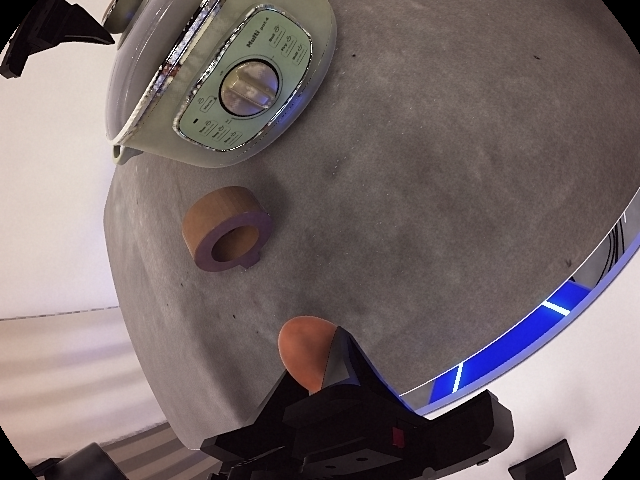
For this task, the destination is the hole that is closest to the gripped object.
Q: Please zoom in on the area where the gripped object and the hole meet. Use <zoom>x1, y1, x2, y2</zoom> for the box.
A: <zoom>120, 160, 370, 410</zoom>
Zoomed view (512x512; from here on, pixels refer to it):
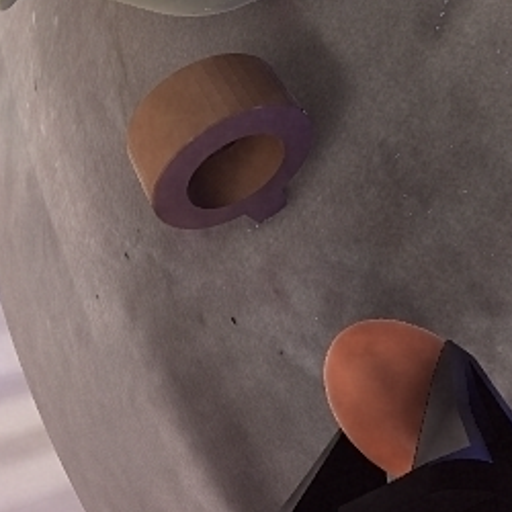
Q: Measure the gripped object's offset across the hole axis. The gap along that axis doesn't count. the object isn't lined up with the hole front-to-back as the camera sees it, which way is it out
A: forward, toward the camera
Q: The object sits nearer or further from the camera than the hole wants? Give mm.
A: Nearer, 19.8 mm.
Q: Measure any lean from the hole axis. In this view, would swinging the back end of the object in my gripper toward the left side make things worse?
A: No
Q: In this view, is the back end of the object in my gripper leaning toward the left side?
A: No
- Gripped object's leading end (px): [339, 334]
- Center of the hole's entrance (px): [236, 173]
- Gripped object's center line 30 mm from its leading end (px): [410, 401]
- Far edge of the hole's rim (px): [250, 195]
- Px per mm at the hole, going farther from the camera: 1.3
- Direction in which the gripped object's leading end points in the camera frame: [-0.72, -0.62, 0.30]
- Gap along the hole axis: 79.2 mm
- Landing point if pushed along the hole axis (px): [222, 150]
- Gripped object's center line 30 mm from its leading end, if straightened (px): [396, 412]
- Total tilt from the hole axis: 10 deg
